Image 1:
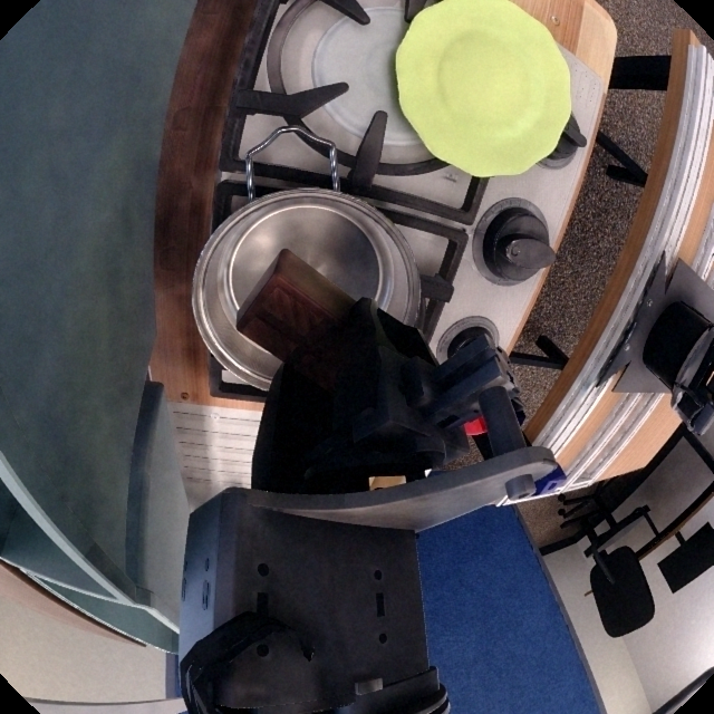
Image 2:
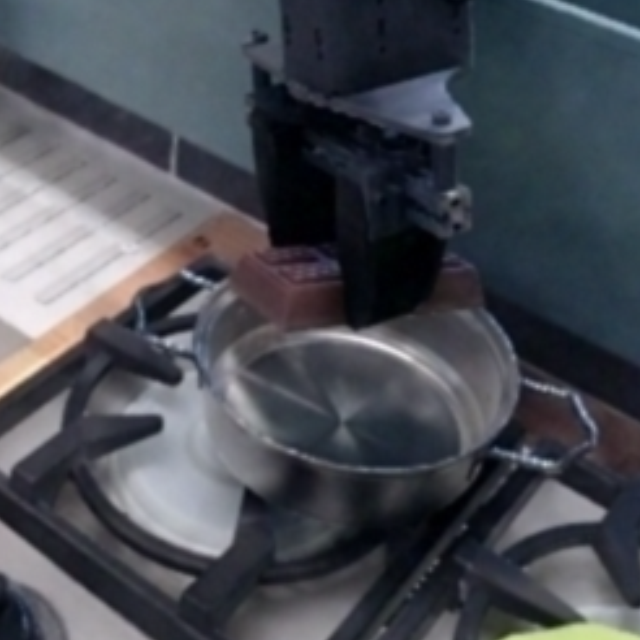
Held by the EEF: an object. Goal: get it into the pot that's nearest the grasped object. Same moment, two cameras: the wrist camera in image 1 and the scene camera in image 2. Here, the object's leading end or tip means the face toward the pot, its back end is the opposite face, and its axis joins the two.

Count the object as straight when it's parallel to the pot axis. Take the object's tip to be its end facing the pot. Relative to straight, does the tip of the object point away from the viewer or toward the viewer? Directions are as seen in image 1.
toward
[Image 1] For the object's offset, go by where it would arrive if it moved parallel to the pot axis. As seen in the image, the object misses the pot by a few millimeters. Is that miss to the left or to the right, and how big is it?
To the right, 10.2 mm
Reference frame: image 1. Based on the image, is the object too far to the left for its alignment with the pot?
No
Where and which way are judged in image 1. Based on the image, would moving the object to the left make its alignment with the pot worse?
No
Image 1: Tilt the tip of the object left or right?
Left
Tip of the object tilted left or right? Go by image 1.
Right
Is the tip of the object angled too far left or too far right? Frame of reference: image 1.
Too far right
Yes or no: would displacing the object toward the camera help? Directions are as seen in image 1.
Yes
